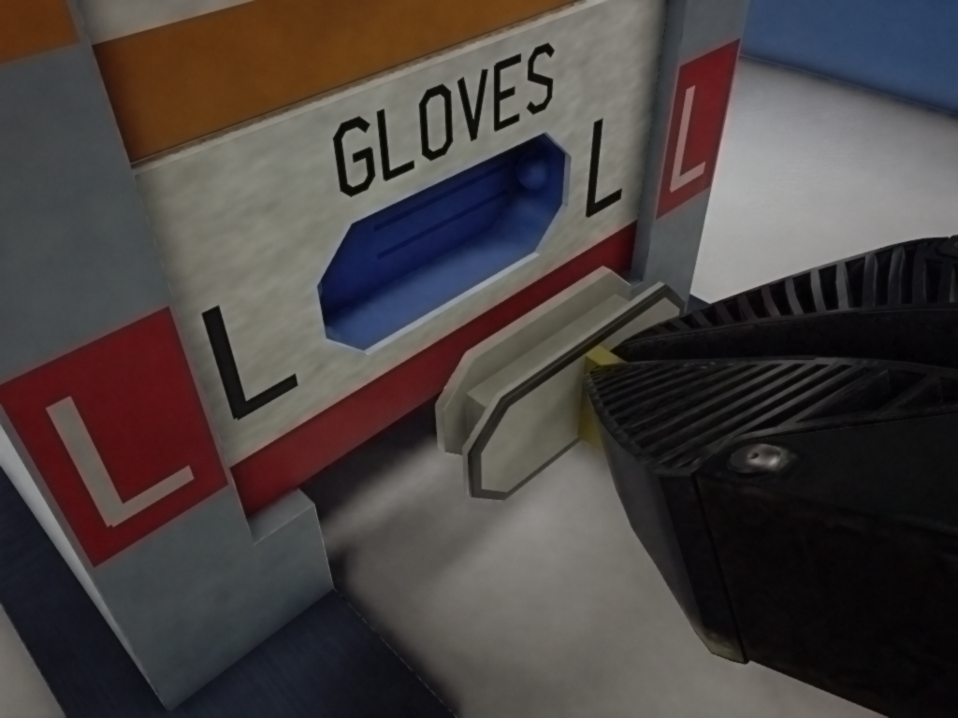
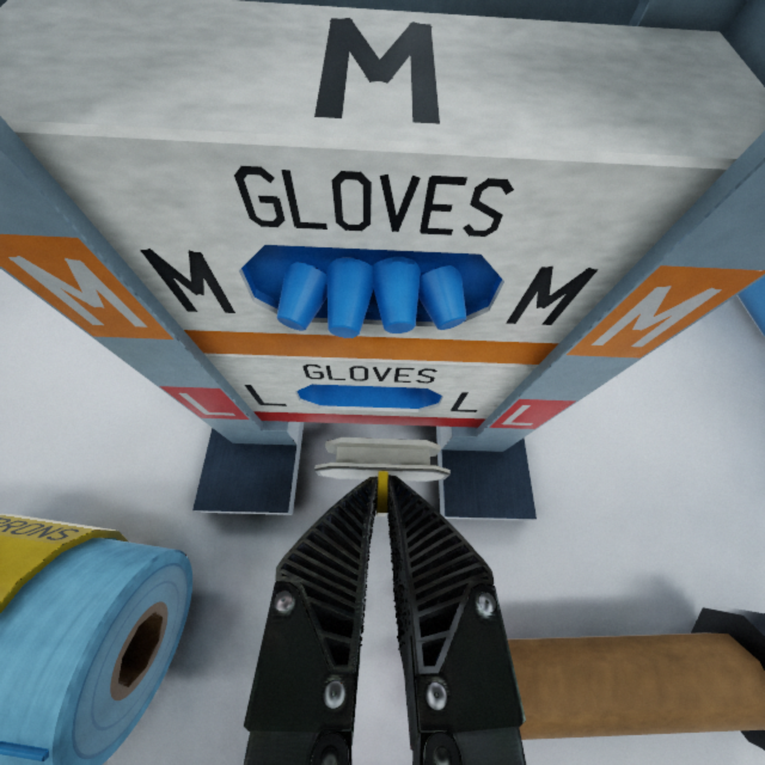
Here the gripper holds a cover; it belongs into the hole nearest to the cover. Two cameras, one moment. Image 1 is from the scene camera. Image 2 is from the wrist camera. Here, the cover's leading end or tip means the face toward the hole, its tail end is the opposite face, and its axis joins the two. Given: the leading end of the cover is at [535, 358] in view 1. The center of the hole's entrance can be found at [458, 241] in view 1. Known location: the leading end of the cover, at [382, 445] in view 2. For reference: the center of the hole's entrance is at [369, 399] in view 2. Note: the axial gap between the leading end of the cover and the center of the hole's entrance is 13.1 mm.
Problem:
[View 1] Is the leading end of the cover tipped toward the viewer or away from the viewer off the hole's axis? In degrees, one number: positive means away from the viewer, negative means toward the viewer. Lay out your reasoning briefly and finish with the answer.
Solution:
Leading end at [535, 358]
10 mm back along its center line: [575, 384]
If it were straight, that would be at [575, 383]
The difference has a component of 0.1 px toward the viewer
At about 2.46 px/mm, that's 0.1 / 2.46 = 0.0 mm
Its tail end leans asin(0.0 / 10) = 0° that way
Final answer: 0
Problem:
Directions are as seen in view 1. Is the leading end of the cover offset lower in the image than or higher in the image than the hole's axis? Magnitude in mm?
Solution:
10.7 mm lower
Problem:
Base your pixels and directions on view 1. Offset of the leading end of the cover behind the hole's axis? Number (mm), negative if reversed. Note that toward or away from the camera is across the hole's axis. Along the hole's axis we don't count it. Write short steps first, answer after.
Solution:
View 1: leading end at [535, 358], hole at [458, 241]
View 2: leading end at [382, 445], hole at [369, 399]
Let g be the gap along the axis, d the offset away from view 1's camera, and s the offset downward in view 1
s ≈ 10.7 mm
In view 1 it looks 23.2 mm out along the axis: 0.78 g + 0.62 d - 0.03 s = 23.2
In view 2 it looks 6.8 mm across the axis (right is positive): 0.68 d - 0.73 s = 6.8
Solving: g = 13.1 mm, d = 21.5 mm
Final answer: 21.5
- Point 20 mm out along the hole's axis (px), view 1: [543, 290]
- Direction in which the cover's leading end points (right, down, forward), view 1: [-0.69, -0.47, 0.55]
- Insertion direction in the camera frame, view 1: [-0.70, -0.47, 0.54]
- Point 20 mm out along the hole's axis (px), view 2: [367, 447]
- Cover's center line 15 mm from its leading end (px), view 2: [382, 480]
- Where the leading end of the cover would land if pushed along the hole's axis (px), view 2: [383, 418]
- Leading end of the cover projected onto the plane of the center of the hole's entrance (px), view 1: [486, 326]
